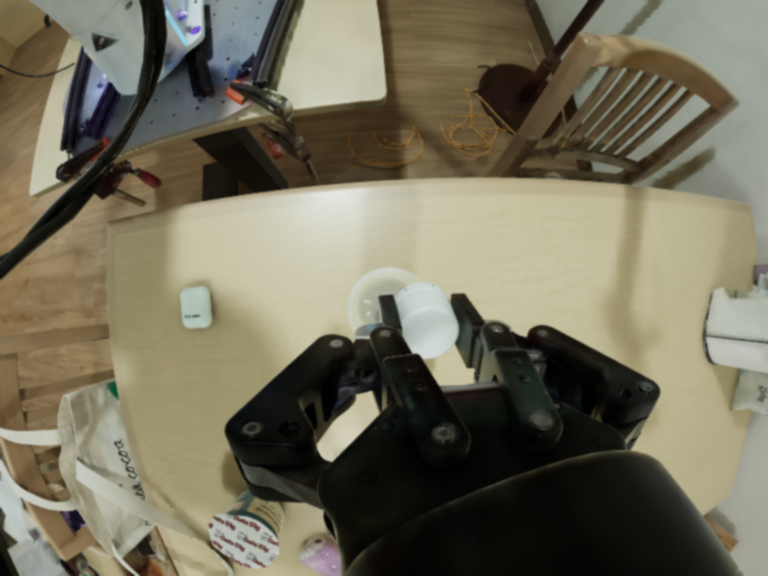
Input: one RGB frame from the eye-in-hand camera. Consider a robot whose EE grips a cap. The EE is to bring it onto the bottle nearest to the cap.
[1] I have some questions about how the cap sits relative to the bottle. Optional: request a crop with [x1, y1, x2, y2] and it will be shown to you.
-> [350, 230, 490, 370]
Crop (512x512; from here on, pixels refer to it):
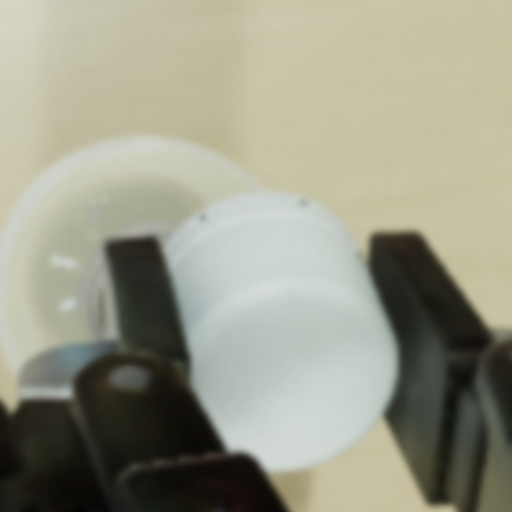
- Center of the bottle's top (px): x=164, y=308
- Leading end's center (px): x=255, y=289
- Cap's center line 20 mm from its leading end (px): x=280, y=365
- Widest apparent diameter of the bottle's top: 153 px
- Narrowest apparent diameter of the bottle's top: 150 px
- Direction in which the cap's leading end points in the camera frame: [-0.07, -0.43, 0.90]
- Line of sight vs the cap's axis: 31 degrees
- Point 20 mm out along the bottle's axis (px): x=172, y=316
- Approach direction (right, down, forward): [-0.03, 0.02, 1.00]
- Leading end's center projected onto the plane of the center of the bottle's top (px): x=233, y=282
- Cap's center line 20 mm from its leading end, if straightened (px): x=276, y=296

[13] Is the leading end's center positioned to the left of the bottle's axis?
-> No

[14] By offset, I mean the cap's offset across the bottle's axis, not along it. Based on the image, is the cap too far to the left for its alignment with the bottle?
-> No

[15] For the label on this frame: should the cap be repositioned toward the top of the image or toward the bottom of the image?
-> Bottom

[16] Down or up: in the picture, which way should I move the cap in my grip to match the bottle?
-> down

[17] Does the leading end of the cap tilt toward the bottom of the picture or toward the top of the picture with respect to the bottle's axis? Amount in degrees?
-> Up, 26 degrees

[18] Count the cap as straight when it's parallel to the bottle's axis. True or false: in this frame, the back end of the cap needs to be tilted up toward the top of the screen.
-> True
